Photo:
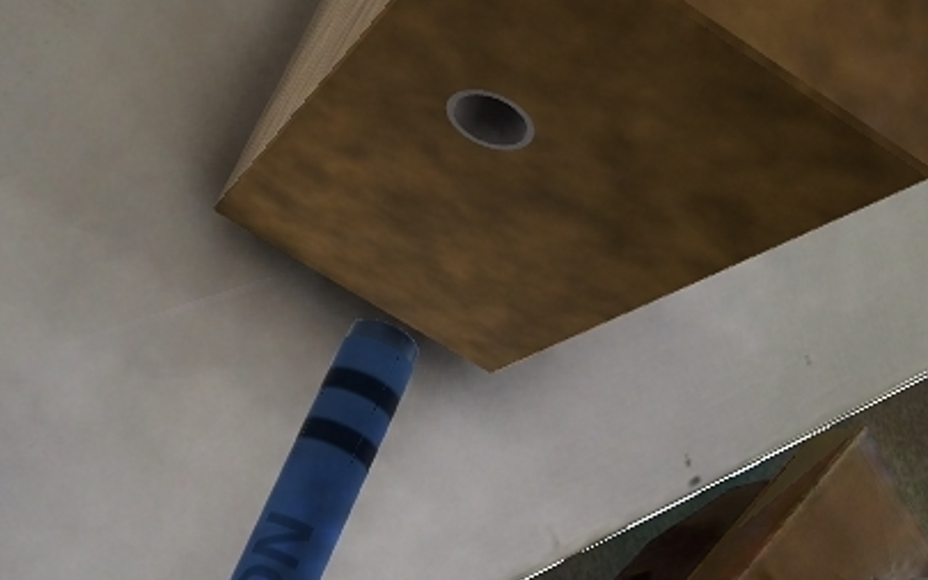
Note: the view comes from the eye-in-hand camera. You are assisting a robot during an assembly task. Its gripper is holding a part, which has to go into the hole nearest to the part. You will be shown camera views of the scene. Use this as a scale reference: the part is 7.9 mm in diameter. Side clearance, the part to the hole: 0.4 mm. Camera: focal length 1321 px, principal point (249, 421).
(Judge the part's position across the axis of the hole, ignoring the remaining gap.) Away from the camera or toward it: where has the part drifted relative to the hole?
Toward it
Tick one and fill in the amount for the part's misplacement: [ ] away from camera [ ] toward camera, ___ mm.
Toward camera, 5.2 mm
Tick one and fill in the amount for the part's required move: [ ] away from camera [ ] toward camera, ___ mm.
Away from camera, 5.2 mm
